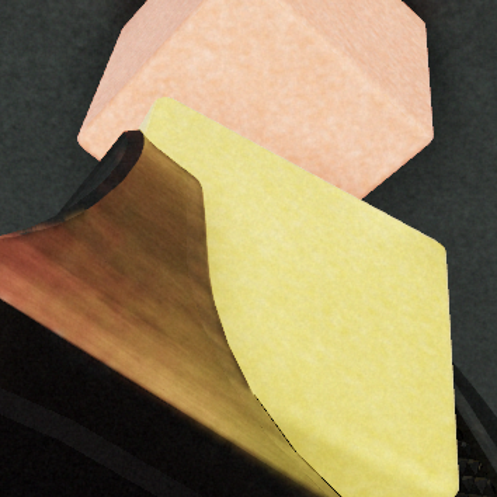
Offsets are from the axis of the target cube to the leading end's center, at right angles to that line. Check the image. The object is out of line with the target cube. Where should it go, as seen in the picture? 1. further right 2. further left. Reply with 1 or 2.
2
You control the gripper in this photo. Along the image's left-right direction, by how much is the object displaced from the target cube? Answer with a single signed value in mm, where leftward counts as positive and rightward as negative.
-0.6 mm
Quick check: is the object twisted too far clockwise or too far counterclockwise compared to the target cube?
counterclockwise
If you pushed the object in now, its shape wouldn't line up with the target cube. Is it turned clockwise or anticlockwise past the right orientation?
It's turned anticlockwise past it.
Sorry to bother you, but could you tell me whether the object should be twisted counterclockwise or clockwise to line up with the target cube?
Clockwise
